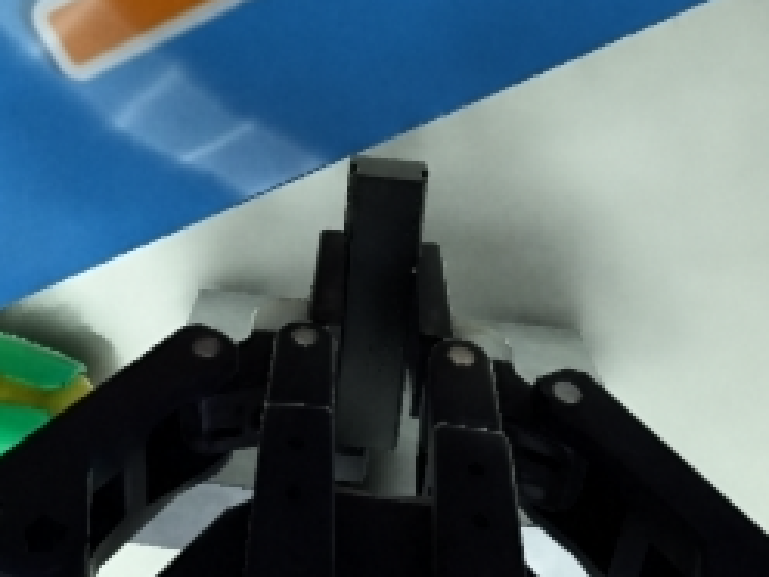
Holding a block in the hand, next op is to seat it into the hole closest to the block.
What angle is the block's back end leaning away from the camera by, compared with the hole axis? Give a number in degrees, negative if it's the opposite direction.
3.4
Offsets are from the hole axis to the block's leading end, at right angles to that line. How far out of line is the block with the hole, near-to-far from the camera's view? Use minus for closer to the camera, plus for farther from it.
+2.4 mm
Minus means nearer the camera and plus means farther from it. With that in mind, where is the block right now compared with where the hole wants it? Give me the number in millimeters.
+2.4 mm
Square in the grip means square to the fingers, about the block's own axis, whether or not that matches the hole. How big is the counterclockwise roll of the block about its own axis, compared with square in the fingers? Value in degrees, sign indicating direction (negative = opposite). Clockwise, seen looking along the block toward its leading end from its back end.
-1.3
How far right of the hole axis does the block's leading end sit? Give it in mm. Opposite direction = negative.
8.4
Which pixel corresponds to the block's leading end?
(361, 426)
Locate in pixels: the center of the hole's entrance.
(325, 446)
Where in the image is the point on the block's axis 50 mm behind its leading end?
(380, 239)
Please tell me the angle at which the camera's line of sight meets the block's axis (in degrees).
55.4°
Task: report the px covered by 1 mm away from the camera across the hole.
2.8
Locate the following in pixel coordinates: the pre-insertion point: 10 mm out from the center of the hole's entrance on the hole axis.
(328, 412)
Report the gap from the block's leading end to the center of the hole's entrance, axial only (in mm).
5.8 mm
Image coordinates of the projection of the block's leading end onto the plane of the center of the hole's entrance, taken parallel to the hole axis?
(359, 445)
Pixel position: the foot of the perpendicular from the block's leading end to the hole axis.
(327, 427)
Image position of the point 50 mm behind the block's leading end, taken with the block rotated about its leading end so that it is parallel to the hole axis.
(379, 244)
